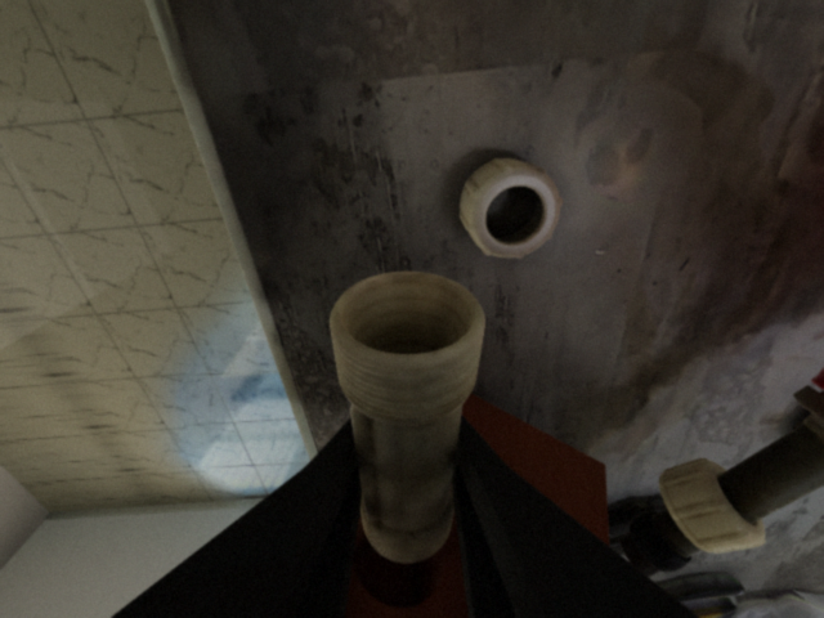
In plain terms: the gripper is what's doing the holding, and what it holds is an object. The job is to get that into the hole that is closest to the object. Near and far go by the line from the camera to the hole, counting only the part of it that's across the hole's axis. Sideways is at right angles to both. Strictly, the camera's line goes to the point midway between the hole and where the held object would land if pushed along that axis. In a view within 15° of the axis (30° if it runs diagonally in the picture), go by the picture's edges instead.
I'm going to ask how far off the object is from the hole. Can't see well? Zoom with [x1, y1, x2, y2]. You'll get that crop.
[190, 178, 630, 618]
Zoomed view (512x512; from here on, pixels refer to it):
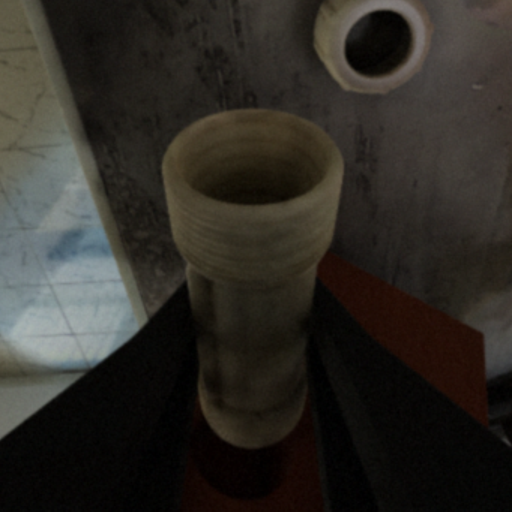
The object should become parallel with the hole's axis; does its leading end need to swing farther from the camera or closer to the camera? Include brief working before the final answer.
Leading end at [252, 389]
50 mm back along its center line: [253, 285]
If it were straight, that would be at [305, 270]
The difference has a component of 31.1 px closer to the camera
At about 3.08 px/mm, that's 31.1 / 3.08 = 10.1 mm
Its back end leans asin(10.1 / 50) = 12° that way, so its leading end points farther from the camera
Final answer: Closer
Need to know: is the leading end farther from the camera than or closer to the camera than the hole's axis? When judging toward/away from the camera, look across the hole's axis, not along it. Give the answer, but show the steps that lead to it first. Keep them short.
Leading end at [252, 389], hole at [243, 429]
Gap along the axis ≈ 12.6 mm
Pushed straight in, it lands at [242, 412]
Its miss has a component of 14.6 px farther from the camera
Scale that way ≈ 3.32 px/mm
Offset = 14.6 / 3.32 = 4.4 mm
Final answer: Farther
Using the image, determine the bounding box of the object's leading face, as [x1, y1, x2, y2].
[201, 339, 304, 450]
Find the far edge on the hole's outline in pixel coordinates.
[264, 382]
